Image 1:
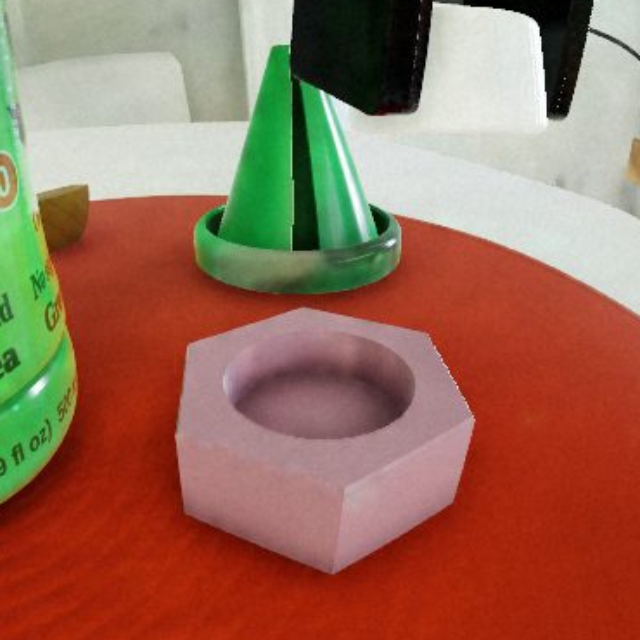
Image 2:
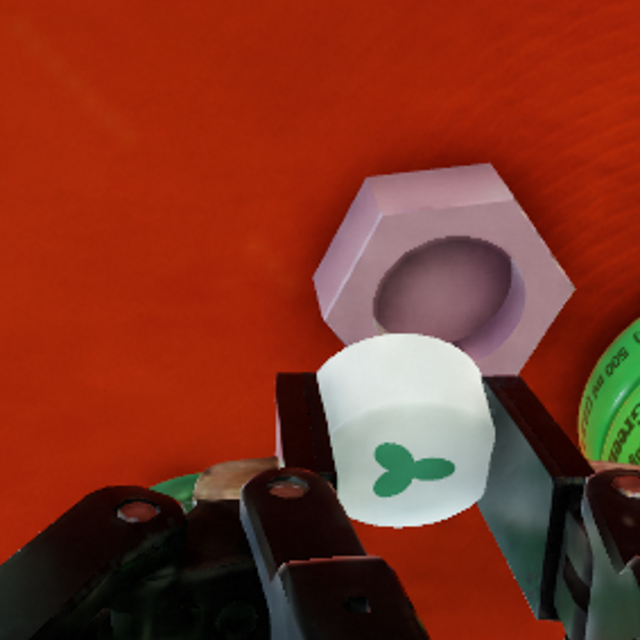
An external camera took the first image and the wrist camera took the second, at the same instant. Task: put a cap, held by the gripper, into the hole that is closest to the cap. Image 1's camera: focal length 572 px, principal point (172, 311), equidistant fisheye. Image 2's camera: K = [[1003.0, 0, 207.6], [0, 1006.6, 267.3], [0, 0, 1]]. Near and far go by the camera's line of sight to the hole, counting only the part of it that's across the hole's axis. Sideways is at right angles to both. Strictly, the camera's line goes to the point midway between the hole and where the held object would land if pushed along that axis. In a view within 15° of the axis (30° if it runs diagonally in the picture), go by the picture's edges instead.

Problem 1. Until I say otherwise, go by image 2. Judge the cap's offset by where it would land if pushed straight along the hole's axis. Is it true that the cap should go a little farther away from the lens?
Yes

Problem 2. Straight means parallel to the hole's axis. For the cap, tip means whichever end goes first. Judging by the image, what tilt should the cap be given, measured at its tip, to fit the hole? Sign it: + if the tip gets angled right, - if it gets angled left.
-5°

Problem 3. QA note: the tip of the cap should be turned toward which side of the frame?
Left

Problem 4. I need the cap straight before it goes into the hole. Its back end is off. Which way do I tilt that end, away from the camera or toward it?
Toward the camera.

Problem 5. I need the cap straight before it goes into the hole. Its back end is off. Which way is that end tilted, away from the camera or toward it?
Away from the camera.

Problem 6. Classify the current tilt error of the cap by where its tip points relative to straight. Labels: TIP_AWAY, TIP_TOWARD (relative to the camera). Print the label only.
TIP_TOWARD

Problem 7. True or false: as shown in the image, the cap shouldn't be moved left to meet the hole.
True

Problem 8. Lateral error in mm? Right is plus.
-15.9 mm
